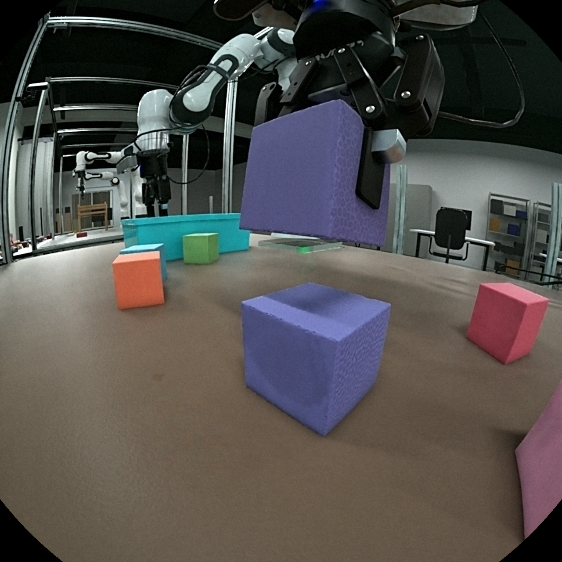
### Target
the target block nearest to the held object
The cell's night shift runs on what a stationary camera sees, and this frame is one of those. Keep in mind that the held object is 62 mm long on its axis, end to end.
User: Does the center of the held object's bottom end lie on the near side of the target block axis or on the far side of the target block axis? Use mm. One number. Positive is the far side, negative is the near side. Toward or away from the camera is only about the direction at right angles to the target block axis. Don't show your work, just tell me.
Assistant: 9.0

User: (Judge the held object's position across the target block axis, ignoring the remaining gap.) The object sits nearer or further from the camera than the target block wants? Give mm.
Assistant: Further, 9.0 mm.

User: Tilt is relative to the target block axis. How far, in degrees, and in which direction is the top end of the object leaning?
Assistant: 4° to the right

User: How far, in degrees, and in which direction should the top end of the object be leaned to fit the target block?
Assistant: 4° to the left

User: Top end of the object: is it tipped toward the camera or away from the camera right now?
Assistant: away

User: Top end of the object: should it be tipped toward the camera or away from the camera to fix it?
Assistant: toward
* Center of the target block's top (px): (319, 302)
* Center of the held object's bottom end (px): (313, 237)
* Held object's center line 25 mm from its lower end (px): (318, 192)
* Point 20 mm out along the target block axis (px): (322, 266)

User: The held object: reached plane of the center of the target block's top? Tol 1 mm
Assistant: No
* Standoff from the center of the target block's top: 34.2 mm
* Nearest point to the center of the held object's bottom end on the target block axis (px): (323, 239)
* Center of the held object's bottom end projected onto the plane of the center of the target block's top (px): (310, 296)
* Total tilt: 7°
